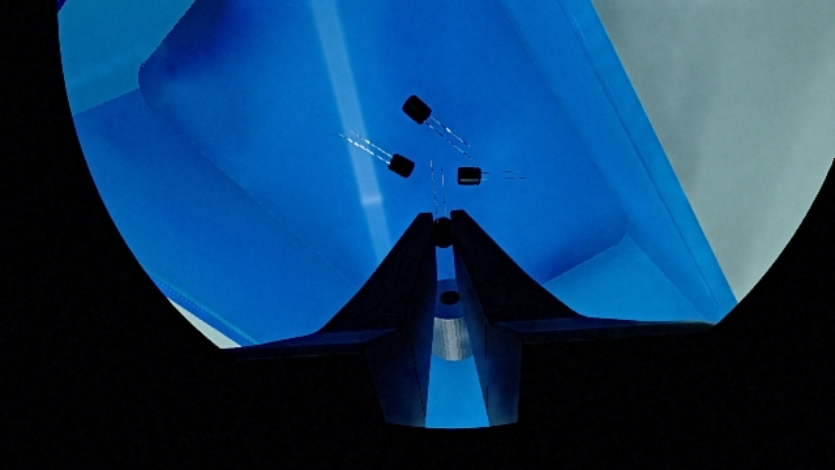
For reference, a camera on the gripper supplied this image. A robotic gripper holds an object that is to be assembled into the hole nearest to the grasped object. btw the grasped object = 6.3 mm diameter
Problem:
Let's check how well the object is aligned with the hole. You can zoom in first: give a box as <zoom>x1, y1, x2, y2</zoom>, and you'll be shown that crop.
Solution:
<zoom>330, 150, 560, 380</zoom>
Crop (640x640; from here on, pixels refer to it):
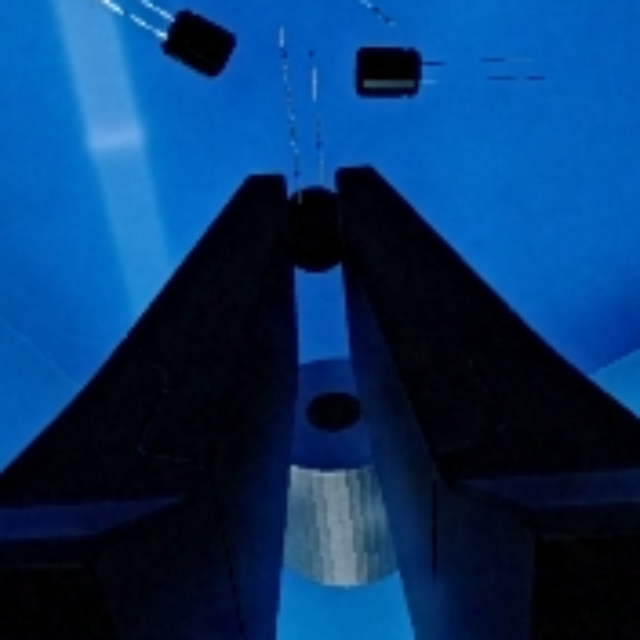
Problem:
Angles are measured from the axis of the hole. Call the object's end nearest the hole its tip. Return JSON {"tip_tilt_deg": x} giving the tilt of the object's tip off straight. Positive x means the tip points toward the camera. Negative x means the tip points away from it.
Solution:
{"tip_tilt_deg": -3.9}
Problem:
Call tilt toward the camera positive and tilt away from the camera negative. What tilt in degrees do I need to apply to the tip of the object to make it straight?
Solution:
+3.9°
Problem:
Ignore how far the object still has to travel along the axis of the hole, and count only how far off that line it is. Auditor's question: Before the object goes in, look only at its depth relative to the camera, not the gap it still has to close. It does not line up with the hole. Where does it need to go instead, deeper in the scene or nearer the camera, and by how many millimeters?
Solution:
Deeper in the scene, 2.2 mm
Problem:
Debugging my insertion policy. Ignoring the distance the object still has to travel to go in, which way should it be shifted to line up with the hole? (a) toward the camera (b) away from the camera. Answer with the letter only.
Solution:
b
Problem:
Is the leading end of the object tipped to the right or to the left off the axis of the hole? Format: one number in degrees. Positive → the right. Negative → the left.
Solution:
-0.5
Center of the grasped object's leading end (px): (318, 257)
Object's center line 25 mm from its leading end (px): (299, 61)
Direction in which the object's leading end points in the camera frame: [0.12, 0.79, 0.60]
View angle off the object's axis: 51.7 degrees
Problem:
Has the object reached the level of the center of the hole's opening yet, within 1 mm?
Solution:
No
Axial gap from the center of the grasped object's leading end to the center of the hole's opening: 25.3 mm
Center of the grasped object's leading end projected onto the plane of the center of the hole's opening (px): (336, 423)
